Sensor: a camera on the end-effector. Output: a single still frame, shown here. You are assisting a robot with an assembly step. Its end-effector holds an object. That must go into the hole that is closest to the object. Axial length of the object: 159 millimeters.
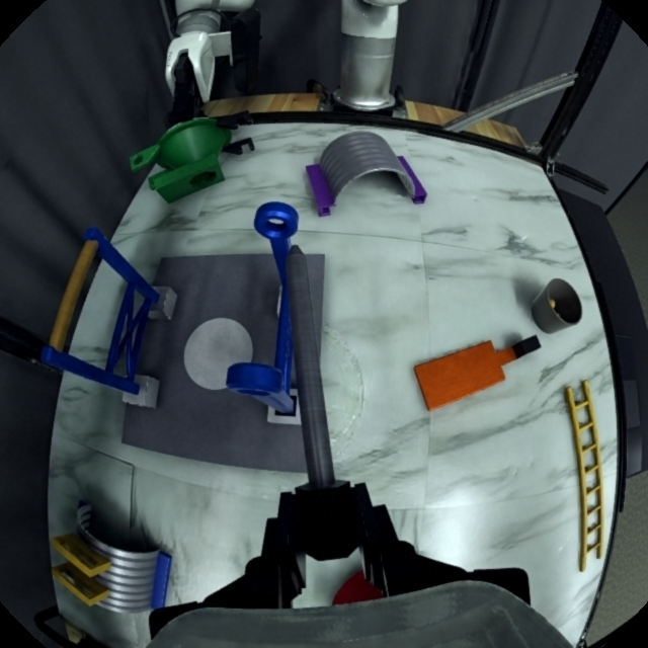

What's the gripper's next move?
Swing the object's back end 9° to the left, pivoting on its leading end. Shift the object 13.1 mm to the left and 8.1 mm away from the viewer. Then slide it straight in.
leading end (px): (294, 246)
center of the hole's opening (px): (275, 228)
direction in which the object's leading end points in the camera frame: [-0.13, -0.93, 0.35]
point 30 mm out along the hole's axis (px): (268, 268)
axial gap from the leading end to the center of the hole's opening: 18.1 mm
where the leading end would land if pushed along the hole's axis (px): (297, 222)
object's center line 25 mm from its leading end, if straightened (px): (290, 284)
